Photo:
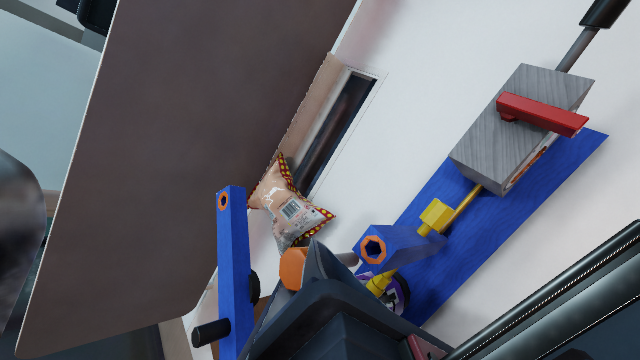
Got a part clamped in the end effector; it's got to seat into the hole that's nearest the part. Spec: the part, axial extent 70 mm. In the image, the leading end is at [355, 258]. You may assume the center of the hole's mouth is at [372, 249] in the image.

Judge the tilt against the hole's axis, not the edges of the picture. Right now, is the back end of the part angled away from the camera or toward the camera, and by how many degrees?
Toward the camera, 3.9 degrees
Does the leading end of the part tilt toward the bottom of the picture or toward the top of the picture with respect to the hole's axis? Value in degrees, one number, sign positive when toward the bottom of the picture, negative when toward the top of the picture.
1.0
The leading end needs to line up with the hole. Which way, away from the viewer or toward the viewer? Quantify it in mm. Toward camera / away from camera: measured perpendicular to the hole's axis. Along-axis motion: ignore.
toward, 12.5 mm
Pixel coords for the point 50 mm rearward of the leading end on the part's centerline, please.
[316, 265]
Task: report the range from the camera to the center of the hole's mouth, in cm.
17.9 cm
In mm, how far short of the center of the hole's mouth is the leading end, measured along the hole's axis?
6.0 mm
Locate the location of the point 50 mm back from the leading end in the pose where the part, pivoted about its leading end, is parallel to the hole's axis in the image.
[311, 267]
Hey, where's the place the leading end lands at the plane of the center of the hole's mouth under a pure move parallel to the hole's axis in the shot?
[359, 258]
